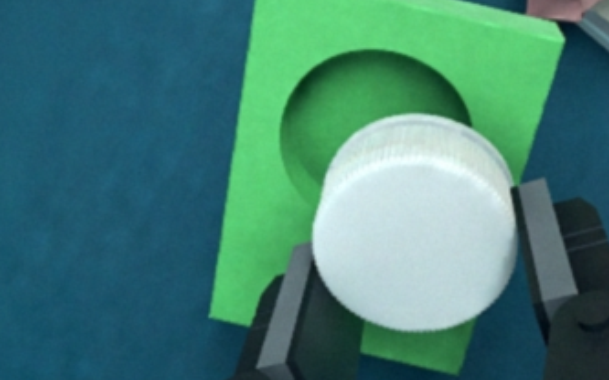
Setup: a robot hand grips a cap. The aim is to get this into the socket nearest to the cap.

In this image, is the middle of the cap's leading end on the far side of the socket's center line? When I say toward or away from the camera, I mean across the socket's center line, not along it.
yes
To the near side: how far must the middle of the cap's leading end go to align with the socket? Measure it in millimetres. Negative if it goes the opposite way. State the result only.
8.1
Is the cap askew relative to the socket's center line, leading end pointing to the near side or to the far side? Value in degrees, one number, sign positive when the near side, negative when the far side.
2.1
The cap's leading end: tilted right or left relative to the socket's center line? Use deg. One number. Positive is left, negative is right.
0.9
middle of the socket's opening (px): x=375, y=144
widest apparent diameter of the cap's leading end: 191 px
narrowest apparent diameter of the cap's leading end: 168 px
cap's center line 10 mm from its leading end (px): x=415, y=228
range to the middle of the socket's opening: 15.0 cm
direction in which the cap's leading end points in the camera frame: [0.08, -0.42, 0.91]
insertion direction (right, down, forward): [0.09, -0.38, 0.92]
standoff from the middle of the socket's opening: 5.6 mm
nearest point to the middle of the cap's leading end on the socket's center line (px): x=372, y=155
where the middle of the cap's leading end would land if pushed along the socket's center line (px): x=419, y=190
